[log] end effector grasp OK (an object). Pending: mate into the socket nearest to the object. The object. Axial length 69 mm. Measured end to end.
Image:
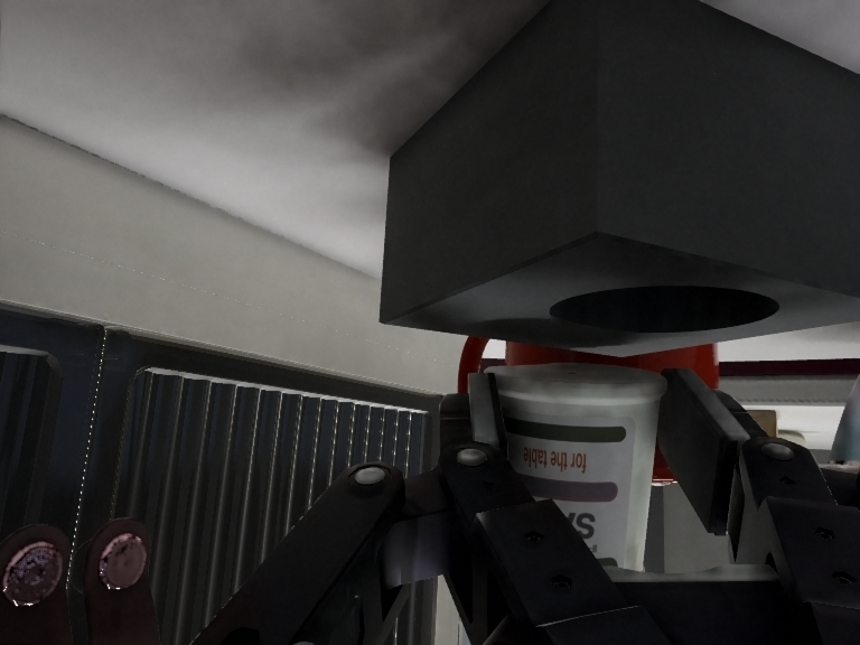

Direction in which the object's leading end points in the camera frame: [0.02, -1.00, -0.06]
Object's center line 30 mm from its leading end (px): [569, 487]
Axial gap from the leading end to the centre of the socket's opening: 9 mm

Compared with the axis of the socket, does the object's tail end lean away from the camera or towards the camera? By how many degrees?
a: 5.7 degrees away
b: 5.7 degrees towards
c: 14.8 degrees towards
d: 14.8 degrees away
d

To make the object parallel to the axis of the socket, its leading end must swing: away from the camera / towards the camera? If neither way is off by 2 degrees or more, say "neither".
Away
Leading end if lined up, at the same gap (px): [658, 356]

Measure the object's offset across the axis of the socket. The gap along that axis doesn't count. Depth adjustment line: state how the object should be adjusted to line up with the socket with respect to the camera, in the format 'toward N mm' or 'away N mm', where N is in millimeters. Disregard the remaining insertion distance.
toward 24 mm

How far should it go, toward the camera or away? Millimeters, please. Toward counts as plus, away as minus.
+24 mm
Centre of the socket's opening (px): [658, 312]
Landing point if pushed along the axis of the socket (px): [573, 333]
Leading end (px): [572, 370]
